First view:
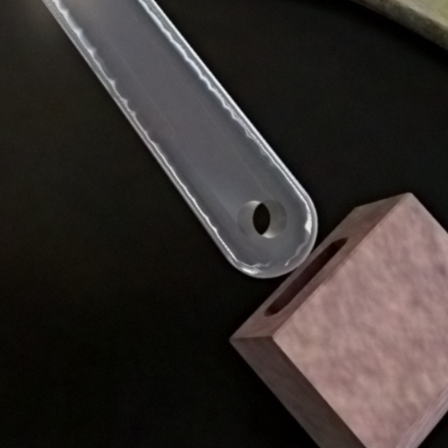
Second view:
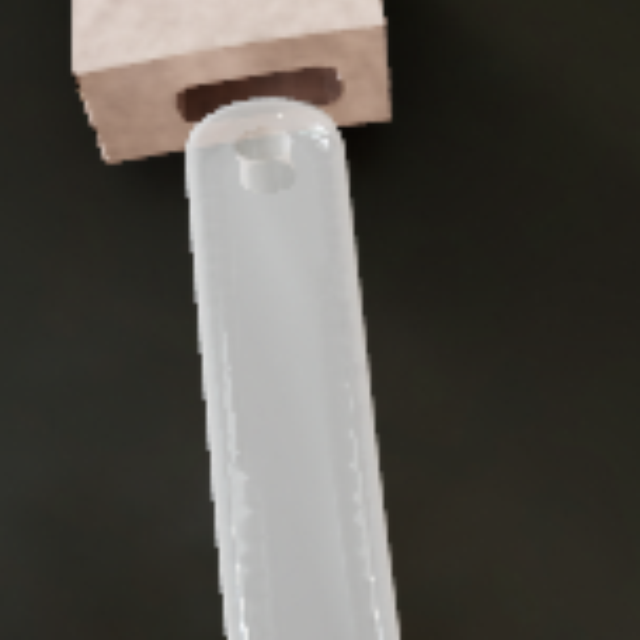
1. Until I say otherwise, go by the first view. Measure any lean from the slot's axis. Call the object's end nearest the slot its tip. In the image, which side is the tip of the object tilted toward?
Left
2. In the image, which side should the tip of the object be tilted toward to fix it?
Right
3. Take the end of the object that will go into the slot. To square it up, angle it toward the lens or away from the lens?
Toward the lens
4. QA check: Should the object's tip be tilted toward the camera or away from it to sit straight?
The tip should be tilted 8° toward the camera.
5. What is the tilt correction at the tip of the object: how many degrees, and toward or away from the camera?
8° toward the camera
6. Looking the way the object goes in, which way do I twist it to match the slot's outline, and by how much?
Counterclockwise, 3°
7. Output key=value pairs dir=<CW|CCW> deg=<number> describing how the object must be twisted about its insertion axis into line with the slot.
dir=CCW deg=3
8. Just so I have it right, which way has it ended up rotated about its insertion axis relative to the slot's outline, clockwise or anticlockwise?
Clockwise
